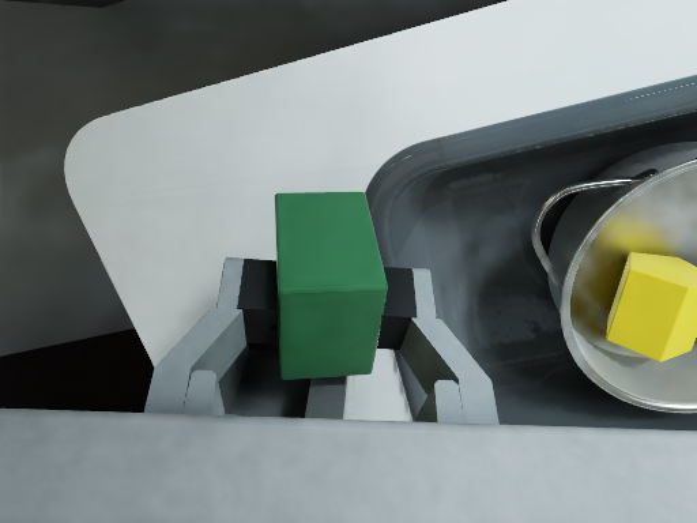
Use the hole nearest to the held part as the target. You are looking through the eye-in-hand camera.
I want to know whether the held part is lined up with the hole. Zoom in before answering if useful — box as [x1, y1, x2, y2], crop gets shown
[100, 143, 480, 523]
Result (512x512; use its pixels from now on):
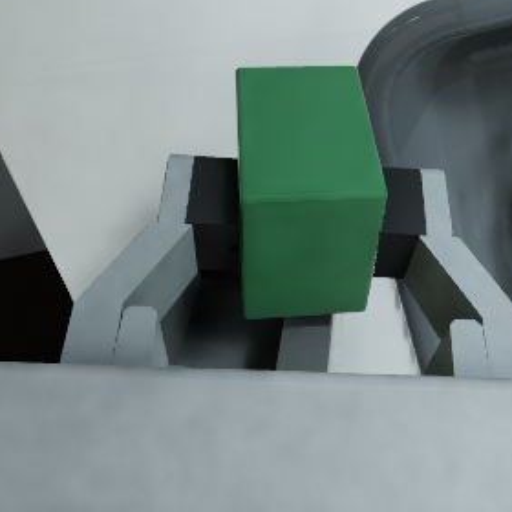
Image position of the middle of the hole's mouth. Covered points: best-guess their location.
(229, 293)
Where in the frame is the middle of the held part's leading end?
(298, 246)
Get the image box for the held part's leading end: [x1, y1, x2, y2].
[238, 184, 367, 321]
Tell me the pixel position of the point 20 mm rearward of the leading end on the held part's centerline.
(301, 185)
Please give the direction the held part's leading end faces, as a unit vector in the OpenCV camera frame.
[-0.07, 0.72, 0.69]
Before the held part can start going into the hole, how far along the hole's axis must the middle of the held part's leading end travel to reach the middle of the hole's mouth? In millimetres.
13.7 mm
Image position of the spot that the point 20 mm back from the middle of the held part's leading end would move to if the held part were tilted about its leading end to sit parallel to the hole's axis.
(296, 185)
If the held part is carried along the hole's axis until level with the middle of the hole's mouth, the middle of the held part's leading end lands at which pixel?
(299, 282)
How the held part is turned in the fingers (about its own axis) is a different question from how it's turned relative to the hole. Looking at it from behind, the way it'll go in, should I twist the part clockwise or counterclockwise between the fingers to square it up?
clockwise
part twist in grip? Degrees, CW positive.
-6°
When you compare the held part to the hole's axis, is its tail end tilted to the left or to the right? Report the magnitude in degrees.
3° right
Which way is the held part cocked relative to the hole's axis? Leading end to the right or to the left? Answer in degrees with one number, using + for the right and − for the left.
-3
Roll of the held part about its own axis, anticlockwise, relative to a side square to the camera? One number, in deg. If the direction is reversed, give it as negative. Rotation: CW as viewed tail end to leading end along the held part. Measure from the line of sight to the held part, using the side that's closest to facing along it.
8
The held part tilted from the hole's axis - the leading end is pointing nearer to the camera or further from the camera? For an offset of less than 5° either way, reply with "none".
none
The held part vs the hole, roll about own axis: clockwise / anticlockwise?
anticlockwise
